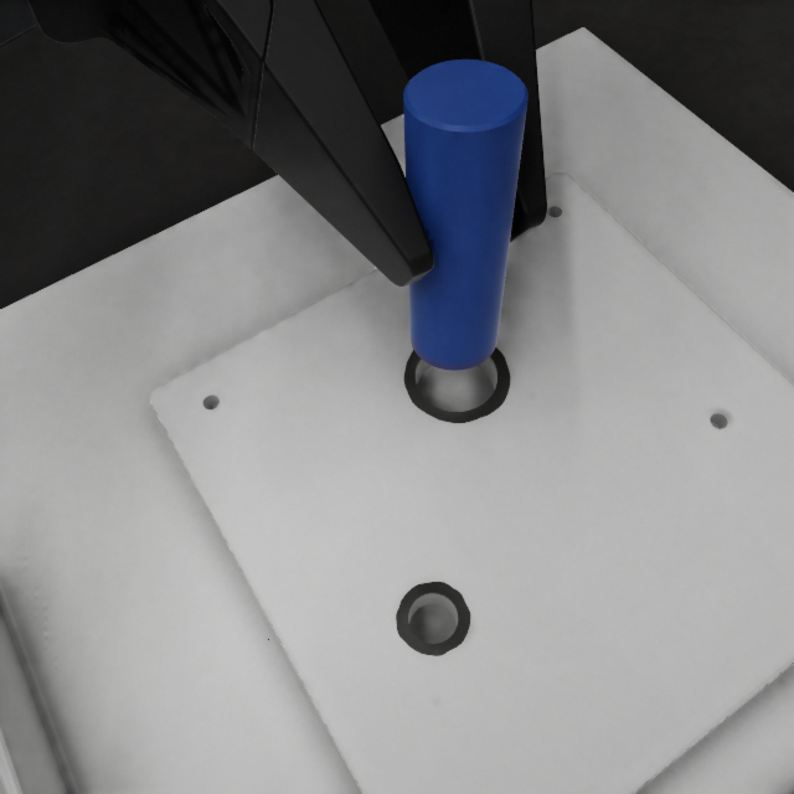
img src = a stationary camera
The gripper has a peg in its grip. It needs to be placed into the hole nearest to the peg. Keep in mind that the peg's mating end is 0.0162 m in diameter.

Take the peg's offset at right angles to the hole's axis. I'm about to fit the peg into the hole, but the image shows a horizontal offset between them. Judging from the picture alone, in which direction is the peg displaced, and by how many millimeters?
Left, 1 mm.
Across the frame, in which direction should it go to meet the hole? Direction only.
right
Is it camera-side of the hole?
Yes.
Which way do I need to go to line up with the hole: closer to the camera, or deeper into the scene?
Deeper into the scene.
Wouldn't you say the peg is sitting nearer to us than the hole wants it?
Yes
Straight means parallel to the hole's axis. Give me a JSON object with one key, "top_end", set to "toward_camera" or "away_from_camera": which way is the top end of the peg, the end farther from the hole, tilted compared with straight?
{"top_end": "away_from_camera"}
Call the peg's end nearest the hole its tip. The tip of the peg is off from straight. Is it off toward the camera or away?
toward
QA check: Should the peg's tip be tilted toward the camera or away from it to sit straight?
The tip should be tilted 7.3° away from the camera.
